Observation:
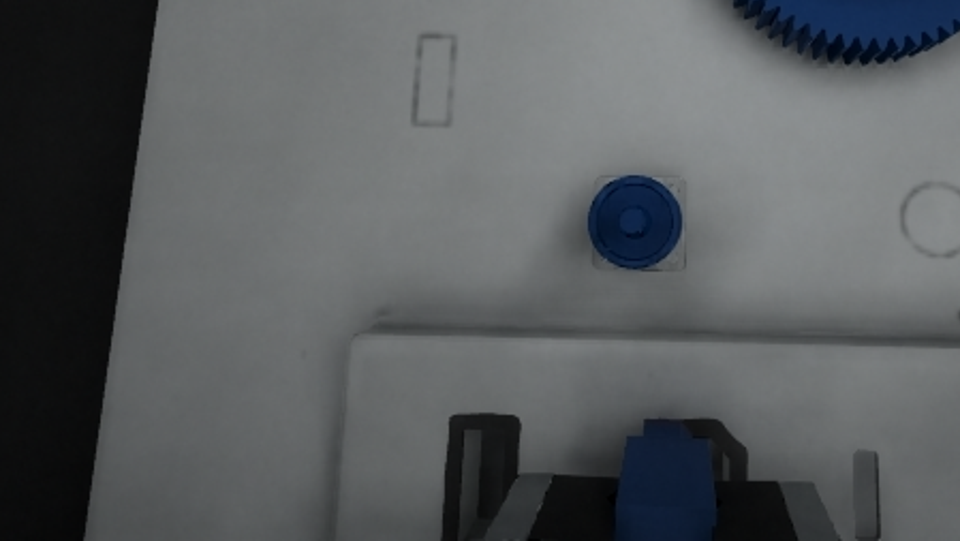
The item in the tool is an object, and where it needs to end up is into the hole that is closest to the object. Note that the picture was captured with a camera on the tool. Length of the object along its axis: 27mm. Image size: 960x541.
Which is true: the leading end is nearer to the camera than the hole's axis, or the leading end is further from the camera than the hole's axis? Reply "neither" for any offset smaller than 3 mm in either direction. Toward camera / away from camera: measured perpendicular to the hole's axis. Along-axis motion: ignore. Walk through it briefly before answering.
Leading end at (667, 470), hole at (700, 495)
Gap along the axis ≈ 1.1 mm
Pushed straight in, it lands at (667, 467)
Its miss has a component of 29.6 px nearer to the camera
Scale that way ≈ 6.37 px/mm
Offset = 29.6 / 6.37 = 4.6 mm
Answer: Nearer

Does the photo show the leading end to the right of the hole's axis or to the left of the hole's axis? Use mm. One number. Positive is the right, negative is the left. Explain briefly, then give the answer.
Leading end at (667, 470), hole at (700, 495)
Gap along the axis ≈ 1.1 mm
Pushed straight in, it lands at (667, 467)
Its miss has a component of 31.0 px to the left
Scale that way ≈ 5.97 px/mm
Offset = 31.0 / 5.97 = 5.2 mm
Answer: -5.2

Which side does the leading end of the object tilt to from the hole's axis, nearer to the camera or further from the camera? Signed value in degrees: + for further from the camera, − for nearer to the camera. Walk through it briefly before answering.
Leading end at (667, 470)
10 mm back along its center line: (666, 507)
If it were straight, that would be at (667, 499)
The difference has a component of 8.9 px further from the camera
At about 7.23 px/mm, that's 8.9 / 7.23 = 1.2 mm
Its tail end leans asin(1.2 / 10) = 7° that way, so its leading end points nearer to the camera
Answer: -7
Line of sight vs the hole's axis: 24°
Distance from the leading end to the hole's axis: 7.0 mm
